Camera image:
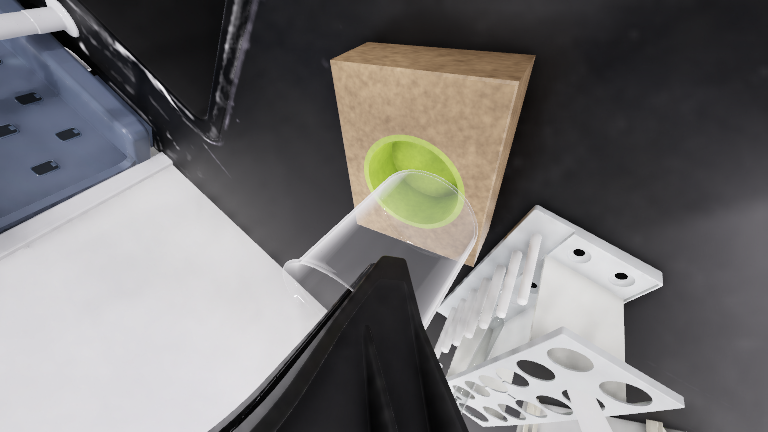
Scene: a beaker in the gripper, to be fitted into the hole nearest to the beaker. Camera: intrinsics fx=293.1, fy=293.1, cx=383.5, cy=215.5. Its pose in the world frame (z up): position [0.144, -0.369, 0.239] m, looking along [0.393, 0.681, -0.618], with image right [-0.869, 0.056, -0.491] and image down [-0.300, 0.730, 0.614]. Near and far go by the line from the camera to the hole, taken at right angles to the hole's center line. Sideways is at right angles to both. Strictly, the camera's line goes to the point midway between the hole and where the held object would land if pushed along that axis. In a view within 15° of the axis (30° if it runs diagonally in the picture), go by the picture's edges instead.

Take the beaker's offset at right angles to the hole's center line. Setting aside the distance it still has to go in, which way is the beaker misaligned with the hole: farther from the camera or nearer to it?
Nearer
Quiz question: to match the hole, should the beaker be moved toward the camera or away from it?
Away from it
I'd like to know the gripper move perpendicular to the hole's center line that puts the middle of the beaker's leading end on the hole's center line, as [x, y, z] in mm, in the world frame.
[23.1, -0.4, 0.0]
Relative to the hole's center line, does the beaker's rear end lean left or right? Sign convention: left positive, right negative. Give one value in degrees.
4
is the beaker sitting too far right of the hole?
yes
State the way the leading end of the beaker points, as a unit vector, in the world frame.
[-0.07, 0.02, -1.00]
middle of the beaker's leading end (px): (426, 215)
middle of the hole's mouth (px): (410, 186)
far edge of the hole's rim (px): (393, 212)
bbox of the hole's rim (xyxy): [368, 140, 458, 224]
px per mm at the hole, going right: 1.3
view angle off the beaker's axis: 47°
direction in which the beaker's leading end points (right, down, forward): [0.55, -0.58, 0.60]
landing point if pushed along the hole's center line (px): (439, 195)
